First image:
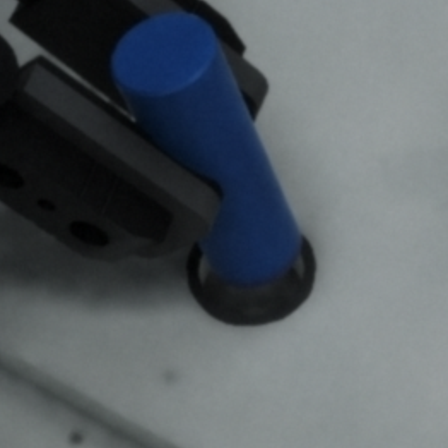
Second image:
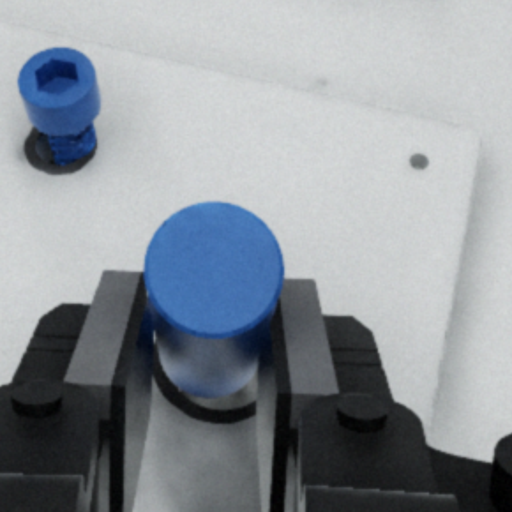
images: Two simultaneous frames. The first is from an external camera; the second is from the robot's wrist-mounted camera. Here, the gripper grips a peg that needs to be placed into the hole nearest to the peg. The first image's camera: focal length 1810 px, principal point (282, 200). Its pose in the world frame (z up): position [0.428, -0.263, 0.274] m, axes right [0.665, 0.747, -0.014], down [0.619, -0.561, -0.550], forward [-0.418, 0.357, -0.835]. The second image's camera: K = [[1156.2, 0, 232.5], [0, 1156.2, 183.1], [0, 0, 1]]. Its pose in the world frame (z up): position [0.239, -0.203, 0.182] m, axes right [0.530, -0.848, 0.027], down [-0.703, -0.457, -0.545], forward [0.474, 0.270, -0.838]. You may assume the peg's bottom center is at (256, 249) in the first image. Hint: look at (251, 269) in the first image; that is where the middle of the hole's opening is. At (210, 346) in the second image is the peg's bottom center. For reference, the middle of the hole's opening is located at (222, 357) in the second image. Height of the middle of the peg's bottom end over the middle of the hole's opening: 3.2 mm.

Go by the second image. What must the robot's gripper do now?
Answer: Tilt the peg's top 14.7° to the far side, pivoting on its bottom. Move the peg 2 mm right. Then push it straight in.
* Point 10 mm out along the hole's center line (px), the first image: (249, 237)
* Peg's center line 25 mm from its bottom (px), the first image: (212, 157)
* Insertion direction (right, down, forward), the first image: [0.01, 0.55, 0.84]
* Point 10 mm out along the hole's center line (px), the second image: (223, 329)
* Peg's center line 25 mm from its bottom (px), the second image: (210, 313)
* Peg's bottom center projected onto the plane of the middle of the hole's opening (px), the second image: (210, 355)
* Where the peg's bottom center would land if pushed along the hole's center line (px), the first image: (256, 260)
